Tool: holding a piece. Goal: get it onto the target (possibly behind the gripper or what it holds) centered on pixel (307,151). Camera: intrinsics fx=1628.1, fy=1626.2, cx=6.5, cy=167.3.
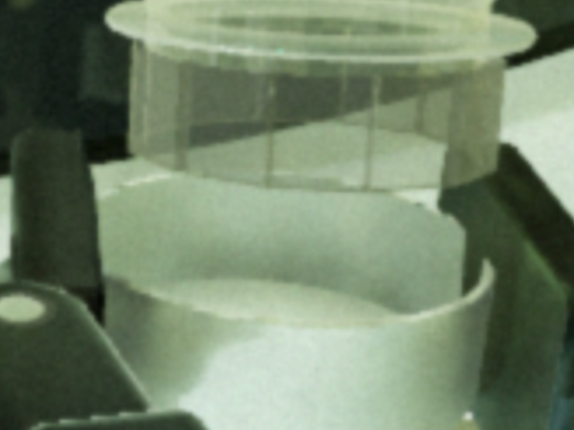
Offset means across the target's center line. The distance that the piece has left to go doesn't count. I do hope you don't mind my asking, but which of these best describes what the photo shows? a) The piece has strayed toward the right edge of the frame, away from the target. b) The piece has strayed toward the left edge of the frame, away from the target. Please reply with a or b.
b
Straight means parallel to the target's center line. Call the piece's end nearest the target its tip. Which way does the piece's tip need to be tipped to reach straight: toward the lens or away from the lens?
Away from the lens, by 7°.
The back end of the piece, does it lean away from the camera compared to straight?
Yes
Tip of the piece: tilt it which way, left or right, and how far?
2° to the left
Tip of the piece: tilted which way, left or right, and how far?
2° to the right
